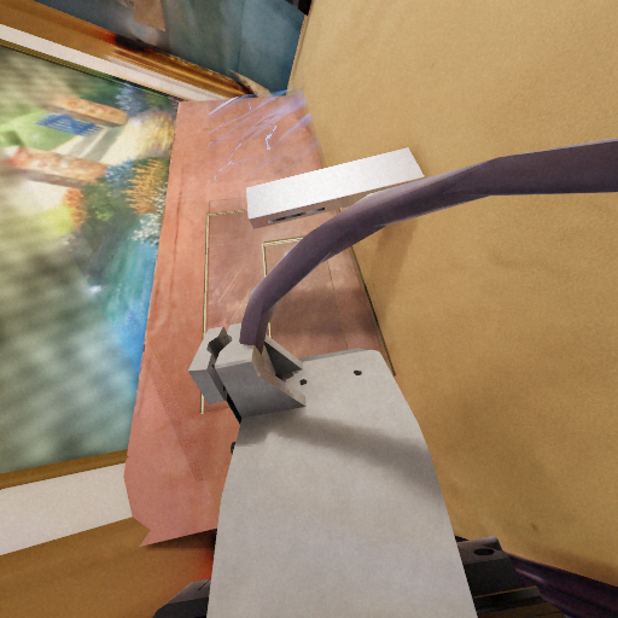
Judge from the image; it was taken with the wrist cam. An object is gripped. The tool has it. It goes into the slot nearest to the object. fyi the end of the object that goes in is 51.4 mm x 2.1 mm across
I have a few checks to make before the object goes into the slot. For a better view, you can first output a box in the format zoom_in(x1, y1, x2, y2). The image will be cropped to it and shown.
zoom_in(140, 130, 380, 370)
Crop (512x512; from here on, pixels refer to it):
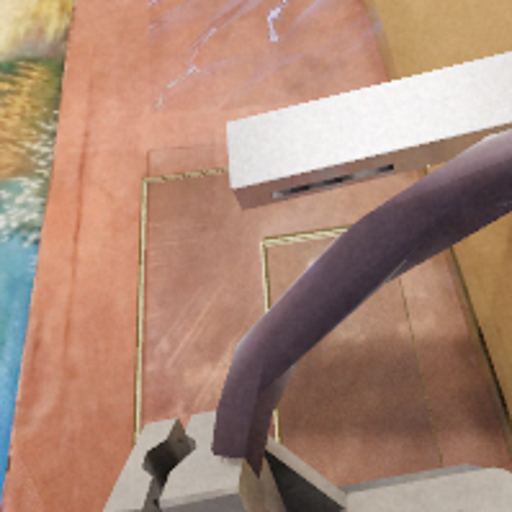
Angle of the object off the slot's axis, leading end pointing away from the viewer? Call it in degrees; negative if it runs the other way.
-2
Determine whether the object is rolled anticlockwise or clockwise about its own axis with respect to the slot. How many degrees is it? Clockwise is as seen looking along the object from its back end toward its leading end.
4° clockwise
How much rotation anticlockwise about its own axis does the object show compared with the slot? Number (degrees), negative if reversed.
-4
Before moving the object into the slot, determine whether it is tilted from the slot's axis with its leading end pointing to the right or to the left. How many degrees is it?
1° right
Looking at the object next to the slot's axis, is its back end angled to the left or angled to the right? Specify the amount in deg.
1° left
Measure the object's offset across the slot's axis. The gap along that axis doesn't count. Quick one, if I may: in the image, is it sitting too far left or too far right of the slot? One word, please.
left
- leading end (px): [324, 228]
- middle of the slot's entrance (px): [332, 181]
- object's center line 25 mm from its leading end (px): [332, 281]
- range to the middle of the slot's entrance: 21.3 cm
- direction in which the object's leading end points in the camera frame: [-0.15, -0.92, 0.37]
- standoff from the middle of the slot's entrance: 22 mm
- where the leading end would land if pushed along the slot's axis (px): [317, 187]
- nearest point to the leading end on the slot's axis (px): [340, 222]
